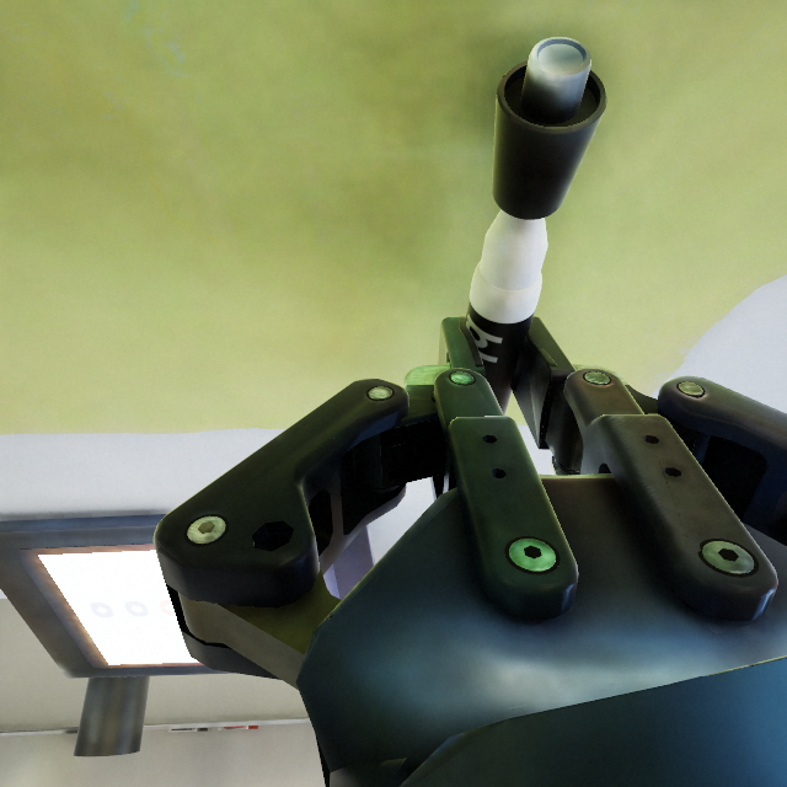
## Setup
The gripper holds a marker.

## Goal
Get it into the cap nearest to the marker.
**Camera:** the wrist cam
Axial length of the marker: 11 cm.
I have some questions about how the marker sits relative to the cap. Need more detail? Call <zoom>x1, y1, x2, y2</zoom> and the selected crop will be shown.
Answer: <zoom>420, 130, 640, 350</zoom>
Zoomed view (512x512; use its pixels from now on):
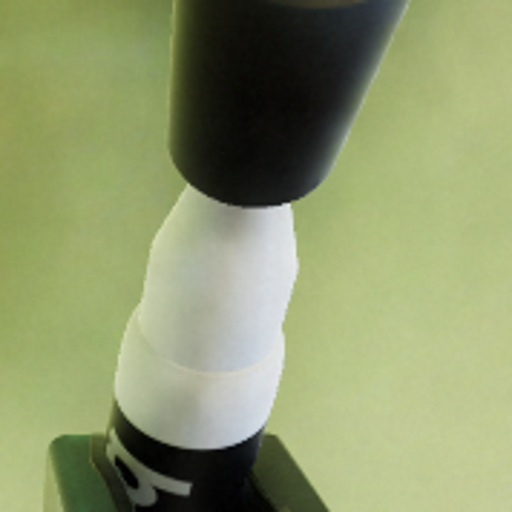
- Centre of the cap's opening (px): [251, 142]
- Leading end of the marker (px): [243, 173]
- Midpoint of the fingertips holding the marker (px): [159, 503]
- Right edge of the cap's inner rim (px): [333, 157]
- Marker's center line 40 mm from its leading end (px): [176, 460]
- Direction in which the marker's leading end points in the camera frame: [0.01, -0.58, -0.82]
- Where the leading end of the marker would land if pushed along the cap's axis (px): [250, 143]
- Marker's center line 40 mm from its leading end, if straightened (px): [184, 411]
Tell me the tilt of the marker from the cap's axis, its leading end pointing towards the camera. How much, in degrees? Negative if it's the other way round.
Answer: -11
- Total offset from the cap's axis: 0.2 mm
